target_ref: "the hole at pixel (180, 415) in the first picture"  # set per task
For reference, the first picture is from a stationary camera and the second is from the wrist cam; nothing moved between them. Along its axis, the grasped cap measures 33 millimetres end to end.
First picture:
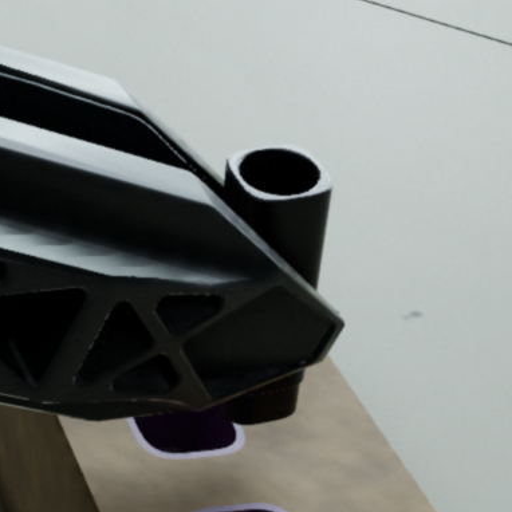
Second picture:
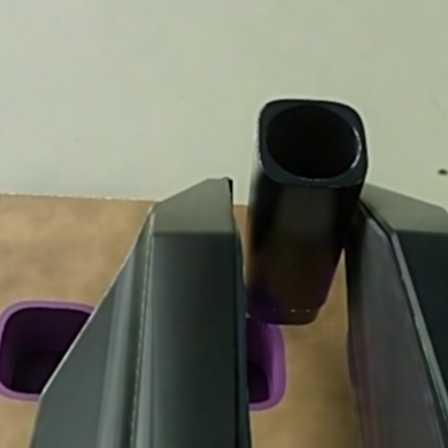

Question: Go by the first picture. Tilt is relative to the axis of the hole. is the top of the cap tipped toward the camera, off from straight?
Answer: yes
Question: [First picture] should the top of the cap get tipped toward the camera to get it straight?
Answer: no
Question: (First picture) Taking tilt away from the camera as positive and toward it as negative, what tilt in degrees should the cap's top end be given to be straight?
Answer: +3°
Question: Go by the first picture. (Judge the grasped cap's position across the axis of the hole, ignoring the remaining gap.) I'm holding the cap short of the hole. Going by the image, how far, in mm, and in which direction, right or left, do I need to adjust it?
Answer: 7.8 mm, left
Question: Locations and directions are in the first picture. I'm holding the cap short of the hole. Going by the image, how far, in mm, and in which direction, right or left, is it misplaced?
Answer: 7.8 mm, right
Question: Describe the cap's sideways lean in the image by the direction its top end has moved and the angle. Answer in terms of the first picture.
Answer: Left, 6°
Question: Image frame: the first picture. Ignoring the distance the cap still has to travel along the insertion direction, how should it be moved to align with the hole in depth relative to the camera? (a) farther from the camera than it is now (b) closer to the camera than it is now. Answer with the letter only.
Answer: a
